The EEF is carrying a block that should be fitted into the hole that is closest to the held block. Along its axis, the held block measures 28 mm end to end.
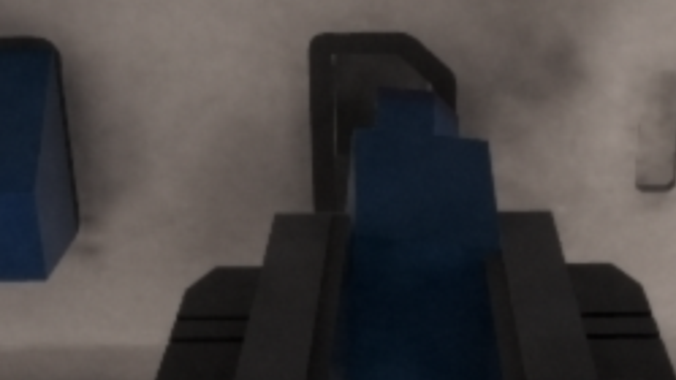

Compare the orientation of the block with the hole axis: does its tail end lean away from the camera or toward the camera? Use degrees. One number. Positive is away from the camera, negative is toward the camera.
0

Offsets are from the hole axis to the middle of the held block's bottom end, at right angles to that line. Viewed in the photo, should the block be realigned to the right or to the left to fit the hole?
Left

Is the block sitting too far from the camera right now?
Yes

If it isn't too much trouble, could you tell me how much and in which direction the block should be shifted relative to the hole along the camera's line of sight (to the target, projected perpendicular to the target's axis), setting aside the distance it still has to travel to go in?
2 mm toward the camera

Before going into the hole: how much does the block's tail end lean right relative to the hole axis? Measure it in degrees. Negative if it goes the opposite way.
-1

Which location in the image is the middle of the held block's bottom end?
x=410, y=166

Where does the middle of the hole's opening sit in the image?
x=383, y=136

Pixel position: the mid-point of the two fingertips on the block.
x=414, y=345

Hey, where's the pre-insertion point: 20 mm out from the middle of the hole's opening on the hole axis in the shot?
x=387, y=255

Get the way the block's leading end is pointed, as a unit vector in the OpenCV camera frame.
[-0.01, -0.46, 0.89]

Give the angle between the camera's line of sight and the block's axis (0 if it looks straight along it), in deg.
33

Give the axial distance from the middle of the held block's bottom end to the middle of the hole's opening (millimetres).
3

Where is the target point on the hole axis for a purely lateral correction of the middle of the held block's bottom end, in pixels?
x=384, y=150

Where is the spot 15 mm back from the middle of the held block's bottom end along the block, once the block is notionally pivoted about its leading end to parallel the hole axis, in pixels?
x=416, y=256

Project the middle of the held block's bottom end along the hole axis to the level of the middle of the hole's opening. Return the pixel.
x=409, y=151

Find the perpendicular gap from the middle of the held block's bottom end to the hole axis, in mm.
3
